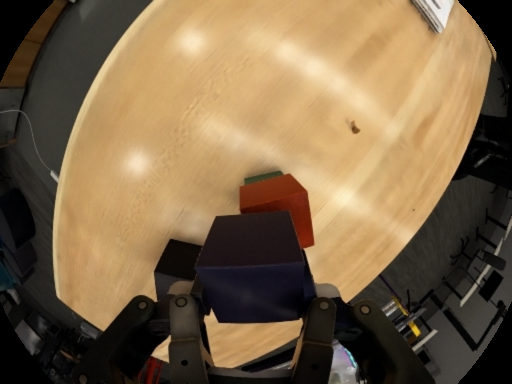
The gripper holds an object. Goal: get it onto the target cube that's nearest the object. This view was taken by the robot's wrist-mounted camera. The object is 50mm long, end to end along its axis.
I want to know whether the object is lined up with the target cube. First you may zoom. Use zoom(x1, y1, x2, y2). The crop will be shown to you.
zoom(160, 140, 360, 340)
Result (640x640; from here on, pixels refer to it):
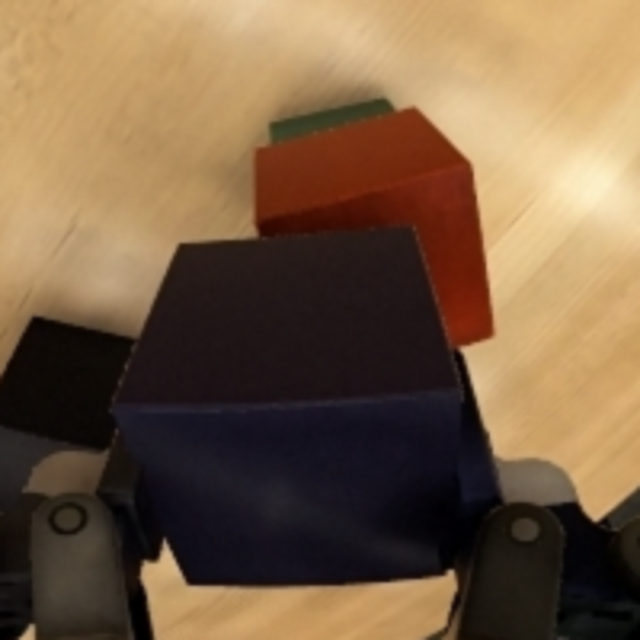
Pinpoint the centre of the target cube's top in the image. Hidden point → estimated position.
[386, 286]
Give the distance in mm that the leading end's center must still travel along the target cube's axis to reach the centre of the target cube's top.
8.6 mm
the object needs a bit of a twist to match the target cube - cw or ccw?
ccw
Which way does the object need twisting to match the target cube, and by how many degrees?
Counterclockwise, 8°
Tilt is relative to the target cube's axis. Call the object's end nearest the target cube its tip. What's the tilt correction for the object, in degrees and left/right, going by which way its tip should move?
6° left
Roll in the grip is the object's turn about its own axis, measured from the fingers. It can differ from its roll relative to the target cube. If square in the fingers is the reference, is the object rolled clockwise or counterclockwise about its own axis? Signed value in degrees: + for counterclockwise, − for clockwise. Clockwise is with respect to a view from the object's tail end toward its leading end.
6
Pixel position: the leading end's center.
[306, 331]
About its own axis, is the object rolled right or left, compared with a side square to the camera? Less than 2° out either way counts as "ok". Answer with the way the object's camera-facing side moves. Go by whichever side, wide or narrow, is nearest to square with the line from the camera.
Left
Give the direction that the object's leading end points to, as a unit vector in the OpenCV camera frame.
[0.02, -0.36, 0.93]
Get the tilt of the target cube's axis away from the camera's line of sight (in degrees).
33
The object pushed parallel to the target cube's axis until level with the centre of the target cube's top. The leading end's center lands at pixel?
[303, 310]
